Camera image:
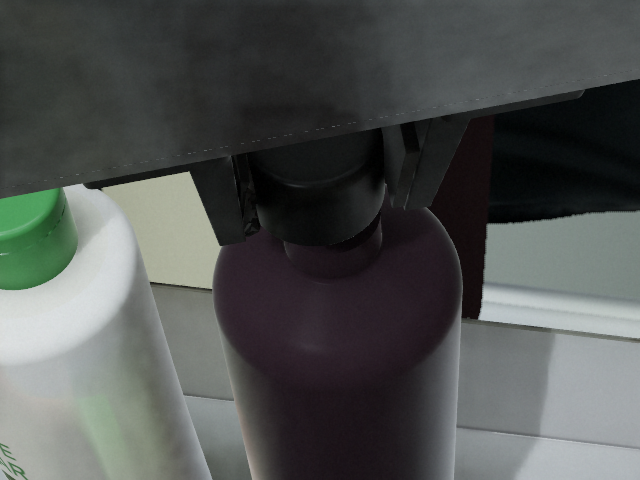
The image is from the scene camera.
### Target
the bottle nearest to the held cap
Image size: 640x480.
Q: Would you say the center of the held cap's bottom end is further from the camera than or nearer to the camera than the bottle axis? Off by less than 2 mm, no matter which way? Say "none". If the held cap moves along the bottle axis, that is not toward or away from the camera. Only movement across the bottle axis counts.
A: nearer

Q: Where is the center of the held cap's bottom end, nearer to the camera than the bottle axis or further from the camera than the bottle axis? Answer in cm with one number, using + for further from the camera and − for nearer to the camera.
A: -0.46

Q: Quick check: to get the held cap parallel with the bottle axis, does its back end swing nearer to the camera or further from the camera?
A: further

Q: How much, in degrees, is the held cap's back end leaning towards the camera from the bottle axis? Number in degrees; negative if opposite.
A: 2.3
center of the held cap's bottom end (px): (316, 190)
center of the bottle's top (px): (330, 213)
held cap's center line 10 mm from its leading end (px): (313, 165)
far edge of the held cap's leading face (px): (311, 136)
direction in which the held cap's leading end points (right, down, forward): [0.06, 0.56, 0.83]
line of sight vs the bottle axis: 37.4 deg
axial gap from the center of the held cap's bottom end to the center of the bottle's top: 1.60 cm
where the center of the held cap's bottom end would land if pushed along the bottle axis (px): (320, 228)
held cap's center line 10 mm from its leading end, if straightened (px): (313, 164)
